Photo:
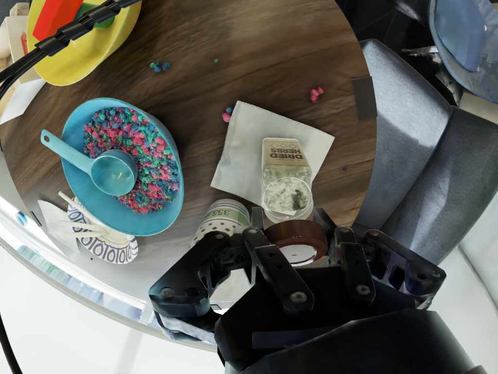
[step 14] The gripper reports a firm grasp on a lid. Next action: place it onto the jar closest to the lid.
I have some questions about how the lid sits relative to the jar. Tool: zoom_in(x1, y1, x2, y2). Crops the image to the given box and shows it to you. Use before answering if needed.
zoom_in(230, 170, 360, 300)
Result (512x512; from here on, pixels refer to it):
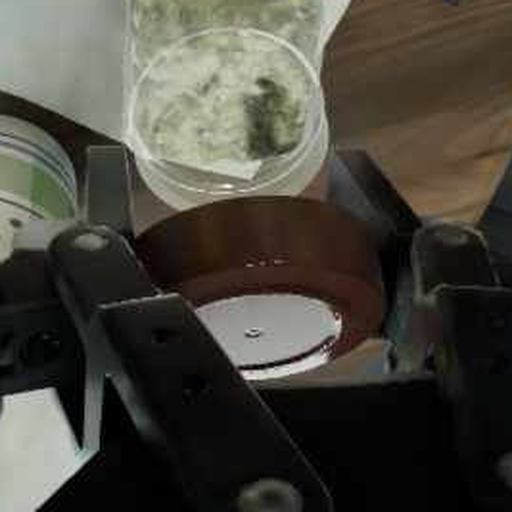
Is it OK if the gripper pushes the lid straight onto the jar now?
Not yet. Tilt the lid's rear end 15° toward the camera, pivoting on its leading end. Shift the lid 6.9 mm toward the camera. Then slide it straight on.
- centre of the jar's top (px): [232, 145]
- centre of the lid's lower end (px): [247, 268]
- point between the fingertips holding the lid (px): [222, 191]
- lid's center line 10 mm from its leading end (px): [253, 319]
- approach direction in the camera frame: [0.06, -0.51, 0.86]
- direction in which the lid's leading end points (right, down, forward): [0.02, -0.72, 0.69]
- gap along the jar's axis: 26.4 mm
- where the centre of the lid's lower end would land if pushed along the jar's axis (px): [234, 173]
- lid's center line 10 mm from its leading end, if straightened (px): [253, 310]
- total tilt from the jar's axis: 15°
